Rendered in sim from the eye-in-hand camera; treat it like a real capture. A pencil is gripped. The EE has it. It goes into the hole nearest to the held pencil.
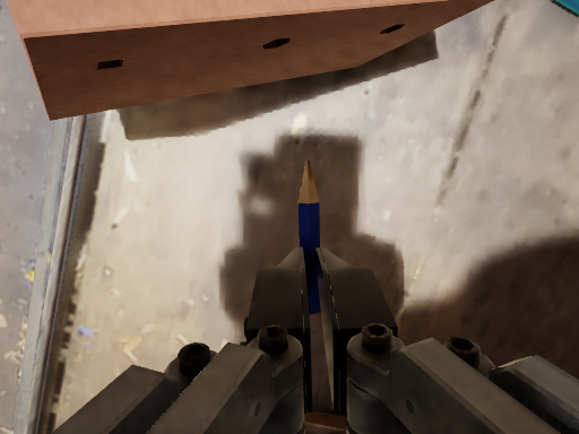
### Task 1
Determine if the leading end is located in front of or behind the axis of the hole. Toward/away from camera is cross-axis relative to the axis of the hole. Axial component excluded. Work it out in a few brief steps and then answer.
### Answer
Leading end at (307, 160), hole at (276, 43)
Gap along the axis ≈ 34.5 mm
Pushed straight in, it lands at (280, 50)
Its miss has a component of 8.0 px away from the viewer
Scale that way ≈ 0.82 px/mm
Offset = 8.0 / 0.82 = 9.8 mm
Final answer: Behind

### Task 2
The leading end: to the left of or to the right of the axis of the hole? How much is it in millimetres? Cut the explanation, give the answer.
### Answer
Right, 0.5 mm

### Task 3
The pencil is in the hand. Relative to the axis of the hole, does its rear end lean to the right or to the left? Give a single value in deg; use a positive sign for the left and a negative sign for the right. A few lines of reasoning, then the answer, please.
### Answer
Leading end at (307, 160)
50 mm back along its center line: (310, 304)
If it were straight, that would be at (342, 301)
The difference has a component of 32.0 px to the left
At about 2.88 px/mm, that's 32.0 / 2.88 = 11.1 mm
Its rear end leans asin(11.1 / 50) = 13° that way, so its leading end points to the right
Final answer: +13

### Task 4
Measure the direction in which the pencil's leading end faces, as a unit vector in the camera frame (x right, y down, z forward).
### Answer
[-0.03, -0.98, -0.21]
